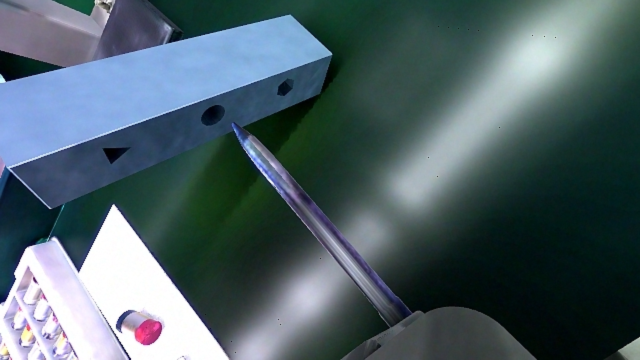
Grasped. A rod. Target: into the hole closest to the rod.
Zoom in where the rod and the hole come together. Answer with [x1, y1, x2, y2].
[170, 70, 280, 180]
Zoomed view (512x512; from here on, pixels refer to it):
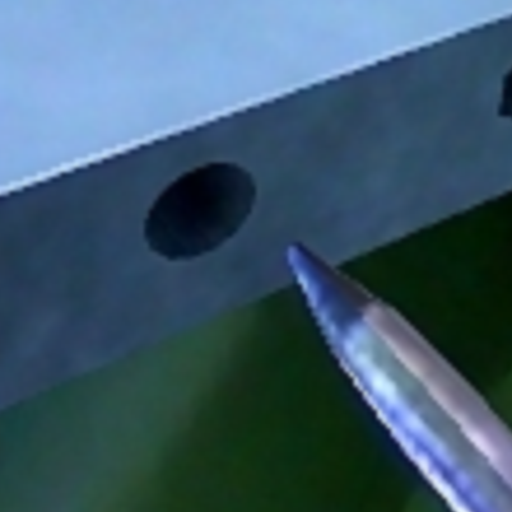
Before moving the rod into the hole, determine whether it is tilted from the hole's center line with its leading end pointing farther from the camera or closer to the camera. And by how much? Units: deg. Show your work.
If it were straight, the rod would be seen about 56° from end-on
It's seen about 55° from end-on
Its tail end leans 56 - 55 = 1° closer to the camera, so its leading end points farther from the camera
Answer: farther, 1°
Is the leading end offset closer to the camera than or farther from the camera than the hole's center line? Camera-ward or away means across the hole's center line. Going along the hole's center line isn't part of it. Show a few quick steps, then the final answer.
Leading end at (294, 250), hole at (201, 212)
Gap along the axis ≈ 9.1 mm
Pushed straight in, it lands at (244, 191)
Its miss has a component of 9.3 px farther from the camera
Scale that way ≈ 6.33 px/mm
Offset = 9.3 / 6.33 = 1.5 mm
Answer: farther
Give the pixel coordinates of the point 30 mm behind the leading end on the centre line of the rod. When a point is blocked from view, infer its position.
(474, 460)
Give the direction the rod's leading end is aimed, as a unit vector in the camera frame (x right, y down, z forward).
[-0.64, -0.71, 0.29]
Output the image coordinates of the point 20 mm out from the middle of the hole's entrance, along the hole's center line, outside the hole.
(314, 348)
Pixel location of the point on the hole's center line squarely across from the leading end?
(251, 272)
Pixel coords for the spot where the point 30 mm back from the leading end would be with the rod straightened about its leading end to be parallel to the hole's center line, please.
(474, 463)
